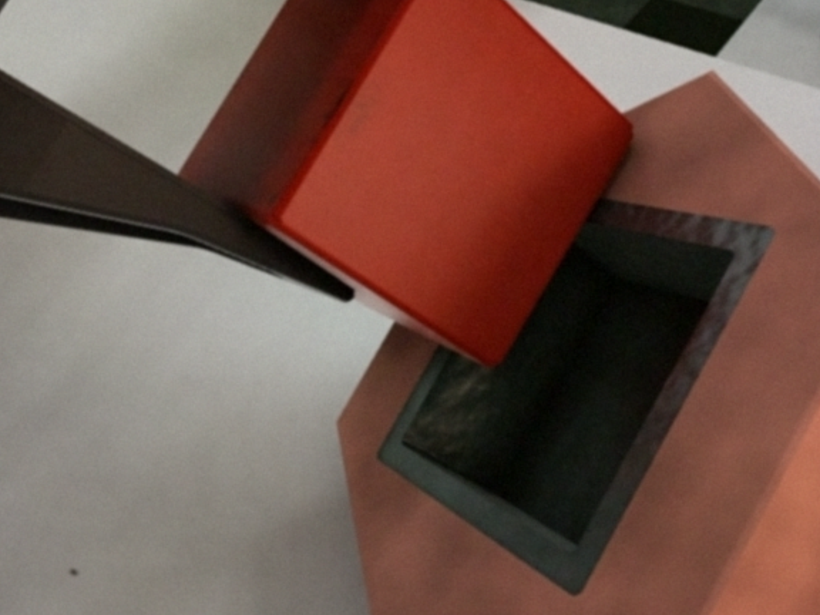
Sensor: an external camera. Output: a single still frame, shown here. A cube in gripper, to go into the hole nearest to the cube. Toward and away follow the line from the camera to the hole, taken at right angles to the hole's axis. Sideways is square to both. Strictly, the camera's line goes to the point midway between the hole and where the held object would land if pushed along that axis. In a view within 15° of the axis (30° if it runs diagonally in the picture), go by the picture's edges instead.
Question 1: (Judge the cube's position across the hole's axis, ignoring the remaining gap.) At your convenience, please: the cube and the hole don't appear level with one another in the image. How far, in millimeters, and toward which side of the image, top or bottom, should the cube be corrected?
Toward the bottom, 12.9 mm
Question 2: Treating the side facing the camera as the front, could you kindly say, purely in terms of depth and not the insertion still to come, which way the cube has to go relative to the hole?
Toward the front
